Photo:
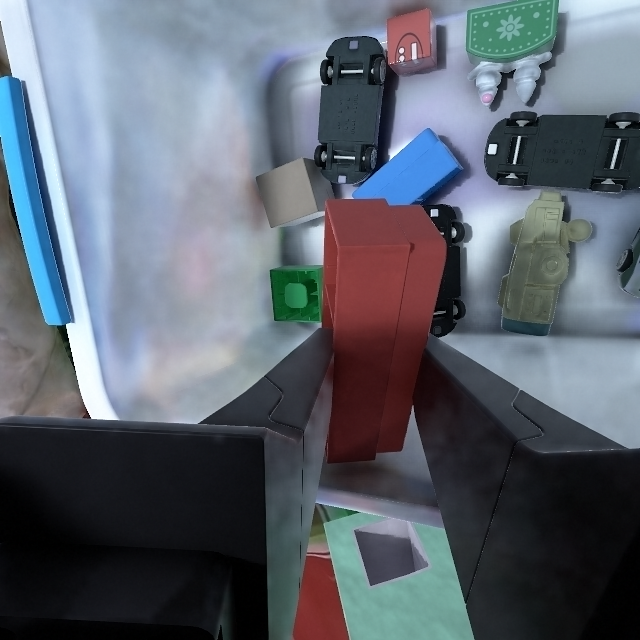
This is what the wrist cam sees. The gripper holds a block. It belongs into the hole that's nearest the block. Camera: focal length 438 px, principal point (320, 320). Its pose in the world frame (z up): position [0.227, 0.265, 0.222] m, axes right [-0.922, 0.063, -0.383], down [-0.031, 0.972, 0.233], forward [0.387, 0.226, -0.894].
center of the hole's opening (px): (389, 547)
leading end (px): (357, 429)
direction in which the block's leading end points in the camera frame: [-0.02, 0.79, 0.61]
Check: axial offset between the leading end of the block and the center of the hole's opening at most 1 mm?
no
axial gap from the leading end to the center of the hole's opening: 66.5 mm
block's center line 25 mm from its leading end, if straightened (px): (344, 359)
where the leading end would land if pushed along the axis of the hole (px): (384, 566)
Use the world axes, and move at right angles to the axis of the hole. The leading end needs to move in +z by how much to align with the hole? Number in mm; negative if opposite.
-7.1
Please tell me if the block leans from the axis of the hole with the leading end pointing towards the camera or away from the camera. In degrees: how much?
10° away
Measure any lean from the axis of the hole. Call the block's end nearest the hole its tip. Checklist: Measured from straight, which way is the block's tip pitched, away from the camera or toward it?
The tip is pitched 10° away from the camera.
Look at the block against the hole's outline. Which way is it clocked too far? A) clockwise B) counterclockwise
A
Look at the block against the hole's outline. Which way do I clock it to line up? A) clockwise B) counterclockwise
B
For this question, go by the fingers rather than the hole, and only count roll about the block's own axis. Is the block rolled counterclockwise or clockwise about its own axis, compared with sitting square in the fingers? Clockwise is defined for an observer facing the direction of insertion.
counterclockwise
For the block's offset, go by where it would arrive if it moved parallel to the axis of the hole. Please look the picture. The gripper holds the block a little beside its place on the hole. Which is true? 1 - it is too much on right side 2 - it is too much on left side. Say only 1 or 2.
2
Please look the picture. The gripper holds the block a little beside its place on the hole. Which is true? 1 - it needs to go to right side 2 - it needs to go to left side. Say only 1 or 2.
1
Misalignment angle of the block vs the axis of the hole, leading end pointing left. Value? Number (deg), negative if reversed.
11
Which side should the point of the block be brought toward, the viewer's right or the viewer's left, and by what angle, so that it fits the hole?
The viewer's right, 11°
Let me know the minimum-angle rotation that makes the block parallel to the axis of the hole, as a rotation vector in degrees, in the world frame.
[5, 4, 14]
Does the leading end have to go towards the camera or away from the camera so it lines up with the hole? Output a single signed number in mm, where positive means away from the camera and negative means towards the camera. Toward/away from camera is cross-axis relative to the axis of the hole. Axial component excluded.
6.8
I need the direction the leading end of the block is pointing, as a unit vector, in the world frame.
[0.23, 0.90, -0.36]
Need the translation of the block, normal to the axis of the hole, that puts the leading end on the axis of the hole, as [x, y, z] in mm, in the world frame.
[-0.2, -2.1, -7.1]
